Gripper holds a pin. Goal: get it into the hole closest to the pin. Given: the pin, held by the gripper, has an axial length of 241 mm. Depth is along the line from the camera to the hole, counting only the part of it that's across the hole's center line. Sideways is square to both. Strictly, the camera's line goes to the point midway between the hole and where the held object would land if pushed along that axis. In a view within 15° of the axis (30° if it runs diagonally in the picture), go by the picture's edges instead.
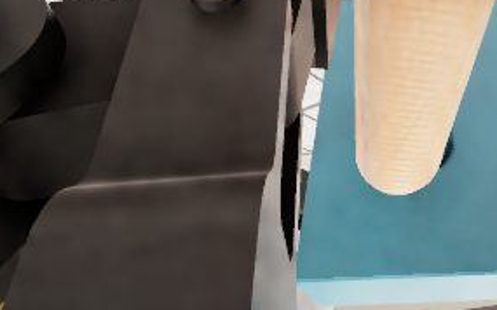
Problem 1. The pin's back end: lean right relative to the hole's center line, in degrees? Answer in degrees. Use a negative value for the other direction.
+11.1

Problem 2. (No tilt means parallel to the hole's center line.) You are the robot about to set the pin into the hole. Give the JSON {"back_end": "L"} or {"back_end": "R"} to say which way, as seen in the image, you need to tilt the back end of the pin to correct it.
{"back_end": "L"}

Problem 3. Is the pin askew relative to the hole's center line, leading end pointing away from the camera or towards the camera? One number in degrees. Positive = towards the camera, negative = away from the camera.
-6.1

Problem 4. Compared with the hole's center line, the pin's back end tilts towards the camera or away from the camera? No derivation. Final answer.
towards

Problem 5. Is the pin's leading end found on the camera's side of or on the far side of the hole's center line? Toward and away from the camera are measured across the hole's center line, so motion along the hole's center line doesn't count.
camera's side

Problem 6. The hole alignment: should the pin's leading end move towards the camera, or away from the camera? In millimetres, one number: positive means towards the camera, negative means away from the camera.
-14.0
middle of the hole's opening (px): [416, 140]
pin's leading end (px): [398, 154]
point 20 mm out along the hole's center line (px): [408, 115]
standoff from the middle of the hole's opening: 25.7 mm
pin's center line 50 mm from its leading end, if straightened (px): [366, 71]
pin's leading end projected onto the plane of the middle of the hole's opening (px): [410, 185]
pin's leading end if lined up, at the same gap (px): [406, 107]
